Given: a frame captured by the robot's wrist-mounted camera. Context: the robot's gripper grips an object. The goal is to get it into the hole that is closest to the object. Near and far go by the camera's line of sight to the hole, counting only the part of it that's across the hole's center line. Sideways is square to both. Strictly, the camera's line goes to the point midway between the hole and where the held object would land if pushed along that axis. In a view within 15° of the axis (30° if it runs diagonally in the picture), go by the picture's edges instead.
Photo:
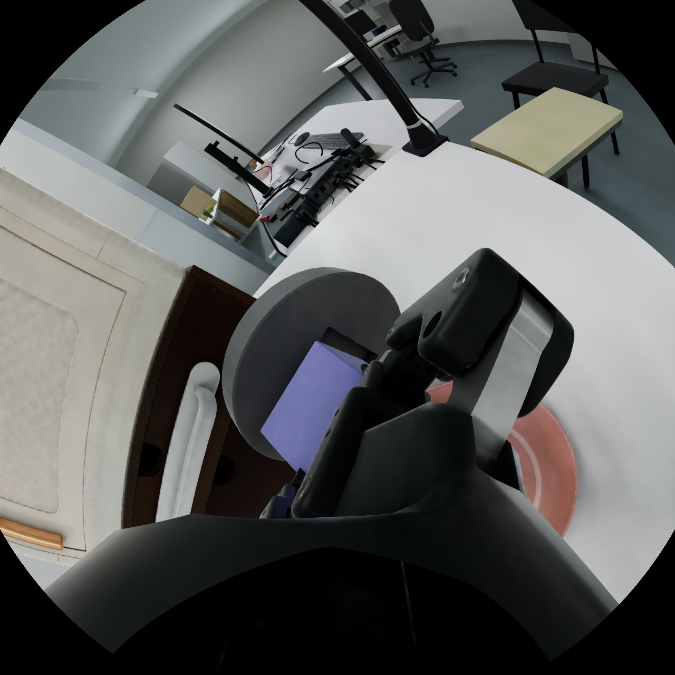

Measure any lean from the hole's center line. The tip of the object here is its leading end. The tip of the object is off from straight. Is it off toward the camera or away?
toward
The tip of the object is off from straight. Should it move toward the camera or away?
away
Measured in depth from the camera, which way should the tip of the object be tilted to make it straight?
Away from the camera
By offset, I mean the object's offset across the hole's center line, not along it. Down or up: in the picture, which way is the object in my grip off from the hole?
down
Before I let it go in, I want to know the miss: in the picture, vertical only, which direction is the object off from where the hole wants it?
Down
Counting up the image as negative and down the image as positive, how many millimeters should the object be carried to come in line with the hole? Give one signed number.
-14.4 mm
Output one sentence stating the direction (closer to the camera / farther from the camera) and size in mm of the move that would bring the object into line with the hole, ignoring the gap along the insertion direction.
Move it 24.0 mm farther from the camera.
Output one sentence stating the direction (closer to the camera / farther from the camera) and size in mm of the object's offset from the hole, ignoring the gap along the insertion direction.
The object is 24.0 mm closer to the camera.
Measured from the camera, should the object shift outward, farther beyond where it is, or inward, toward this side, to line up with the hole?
Outward
